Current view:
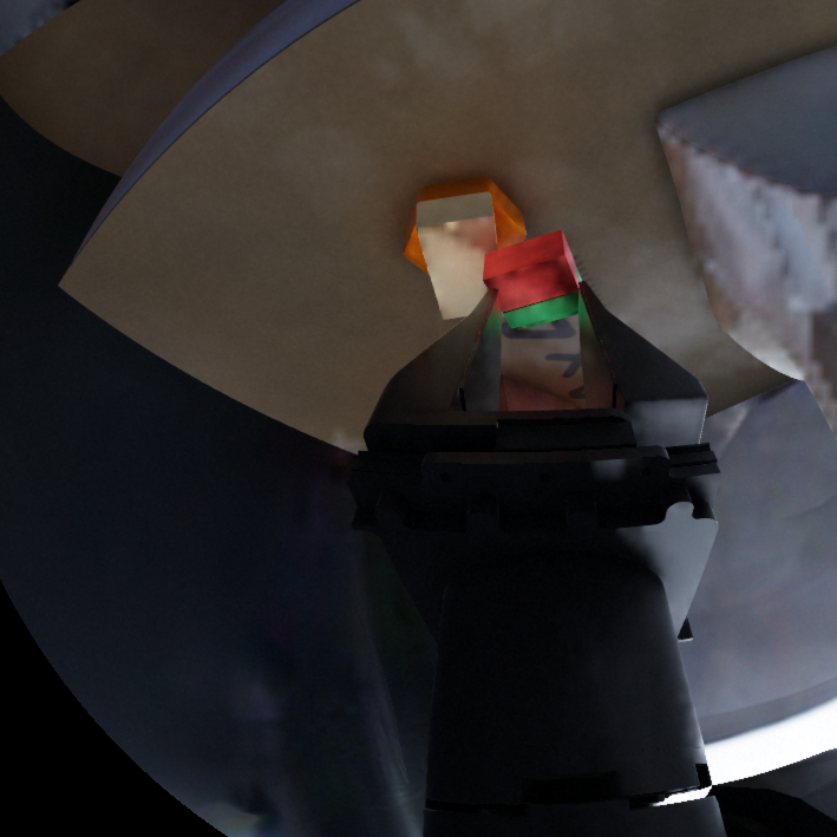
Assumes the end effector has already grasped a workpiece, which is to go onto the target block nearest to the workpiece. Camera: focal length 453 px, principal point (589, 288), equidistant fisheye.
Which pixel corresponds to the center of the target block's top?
(465, 274)
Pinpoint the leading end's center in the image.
(534, 267)
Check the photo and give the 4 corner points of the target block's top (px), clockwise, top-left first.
(415, 227), (494, 215), (505, 311), (442, 321)
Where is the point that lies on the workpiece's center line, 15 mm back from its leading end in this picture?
(536, 293)
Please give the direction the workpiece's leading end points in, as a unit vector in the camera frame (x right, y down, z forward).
[-0.12, -0.67, 0.74]
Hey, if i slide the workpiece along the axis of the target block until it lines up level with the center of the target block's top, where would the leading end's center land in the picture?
(532, 259)
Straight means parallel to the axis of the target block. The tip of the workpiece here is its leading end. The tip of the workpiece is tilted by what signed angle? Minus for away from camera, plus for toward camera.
-10°
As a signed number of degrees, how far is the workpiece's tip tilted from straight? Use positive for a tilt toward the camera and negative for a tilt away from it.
-10°
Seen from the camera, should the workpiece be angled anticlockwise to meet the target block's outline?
No
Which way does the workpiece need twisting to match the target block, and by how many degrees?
Clockwise, 18°
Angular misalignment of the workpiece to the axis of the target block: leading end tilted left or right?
right
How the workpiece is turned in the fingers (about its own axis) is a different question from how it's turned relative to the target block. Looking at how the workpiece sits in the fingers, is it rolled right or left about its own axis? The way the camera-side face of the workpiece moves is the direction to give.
left
